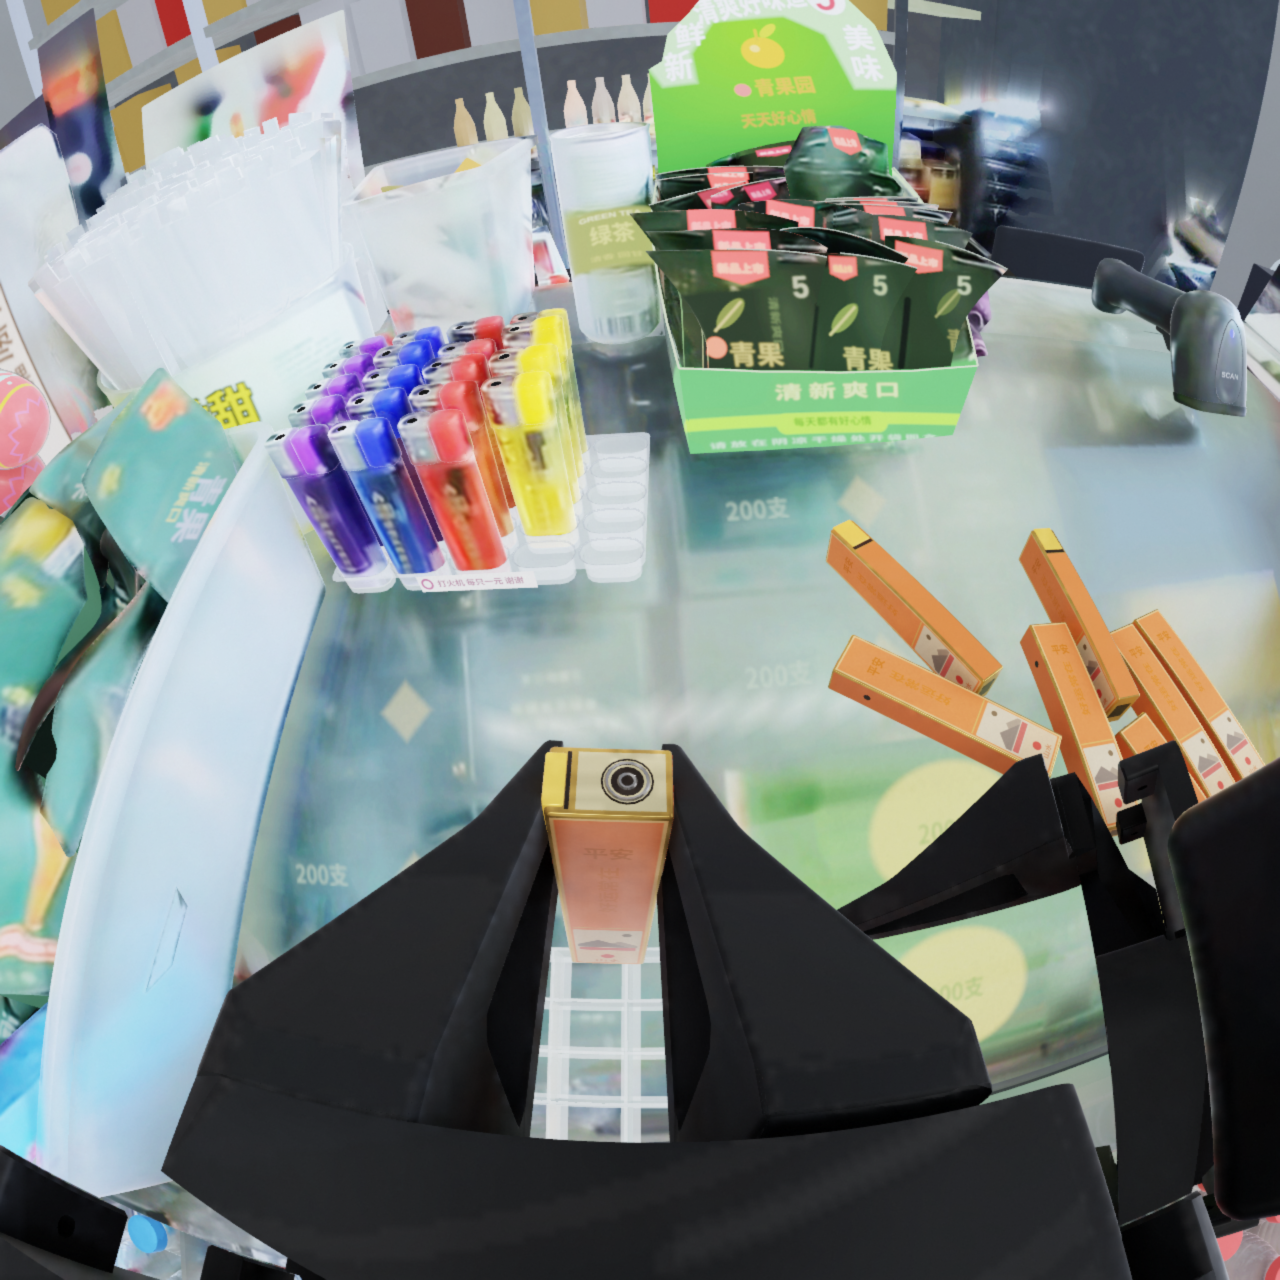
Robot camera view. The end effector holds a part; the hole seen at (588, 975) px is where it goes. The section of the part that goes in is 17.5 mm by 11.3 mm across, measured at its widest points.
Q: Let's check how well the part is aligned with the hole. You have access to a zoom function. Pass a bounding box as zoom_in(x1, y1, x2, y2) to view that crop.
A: zoom_in(470, 820, 700, 1050)
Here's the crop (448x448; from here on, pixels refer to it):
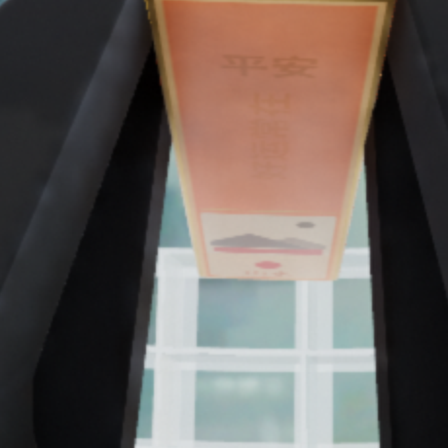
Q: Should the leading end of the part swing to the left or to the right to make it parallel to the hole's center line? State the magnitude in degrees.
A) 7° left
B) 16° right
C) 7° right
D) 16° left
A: C
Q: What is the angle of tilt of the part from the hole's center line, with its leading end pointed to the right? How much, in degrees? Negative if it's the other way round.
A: -7
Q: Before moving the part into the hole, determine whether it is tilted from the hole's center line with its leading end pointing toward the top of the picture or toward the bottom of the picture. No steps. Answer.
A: Down
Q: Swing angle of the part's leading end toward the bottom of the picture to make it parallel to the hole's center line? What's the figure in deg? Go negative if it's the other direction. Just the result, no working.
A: -6
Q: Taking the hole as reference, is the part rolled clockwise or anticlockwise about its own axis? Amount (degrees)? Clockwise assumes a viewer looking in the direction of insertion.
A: Clockwise, 1°
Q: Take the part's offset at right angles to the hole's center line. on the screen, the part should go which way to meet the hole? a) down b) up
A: a
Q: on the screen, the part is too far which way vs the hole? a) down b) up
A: b
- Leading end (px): (269, 238)
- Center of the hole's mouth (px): (231, 302)
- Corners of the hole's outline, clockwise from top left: (165, 256), (299, 255), (300, 348), (163, 348)
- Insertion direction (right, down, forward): [0.08, 0.59, 0.80]
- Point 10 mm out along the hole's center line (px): (219, 292)
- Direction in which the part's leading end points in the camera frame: [-0.04, 0.67, 0.74]
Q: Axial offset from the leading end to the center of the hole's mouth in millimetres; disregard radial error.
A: Unclear when looking along the axis: about 0 to 14 mm. A side view would settle it.
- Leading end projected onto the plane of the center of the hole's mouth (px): (280, 253)
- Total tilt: 9°
